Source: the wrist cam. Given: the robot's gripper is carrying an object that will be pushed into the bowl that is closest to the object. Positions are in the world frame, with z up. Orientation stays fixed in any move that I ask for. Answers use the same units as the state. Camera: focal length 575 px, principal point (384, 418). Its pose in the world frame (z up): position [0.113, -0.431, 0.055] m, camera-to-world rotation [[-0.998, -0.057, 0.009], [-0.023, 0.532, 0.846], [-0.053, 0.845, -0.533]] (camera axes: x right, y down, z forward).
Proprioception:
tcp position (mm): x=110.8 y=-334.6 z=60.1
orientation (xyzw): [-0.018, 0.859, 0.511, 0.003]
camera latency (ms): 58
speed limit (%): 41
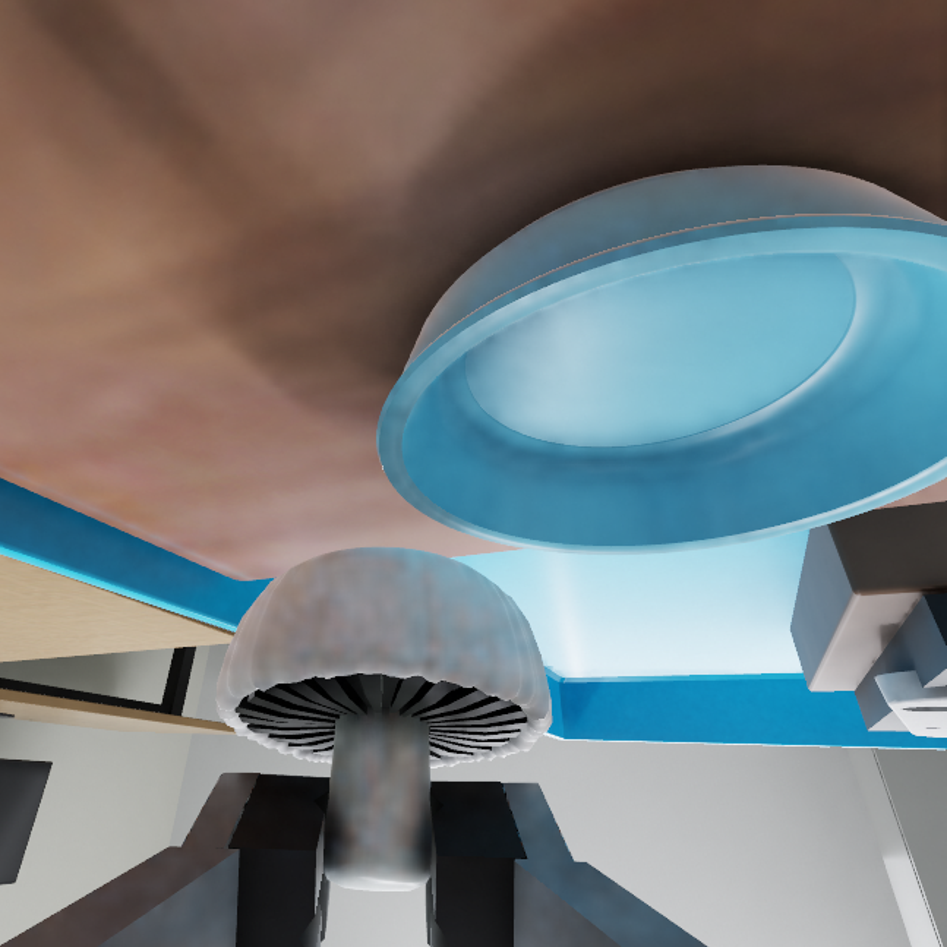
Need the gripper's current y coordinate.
-334.6 mm
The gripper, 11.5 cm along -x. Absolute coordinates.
x=-4.2 y=-334.6 z=60.1
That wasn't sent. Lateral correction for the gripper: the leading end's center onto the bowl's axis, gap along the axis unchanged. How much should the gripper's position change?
x=-33.7 y=-28.9 z=0.0
